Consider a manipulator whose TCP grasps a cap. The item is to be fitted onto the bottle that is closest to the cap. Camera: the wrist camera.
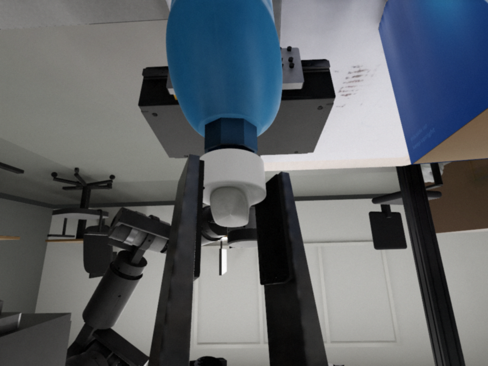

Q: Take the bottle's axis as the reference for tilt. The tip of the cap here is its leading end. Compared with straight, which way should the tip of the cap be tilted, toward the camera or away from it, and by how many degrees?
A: Toward the camera, 8°
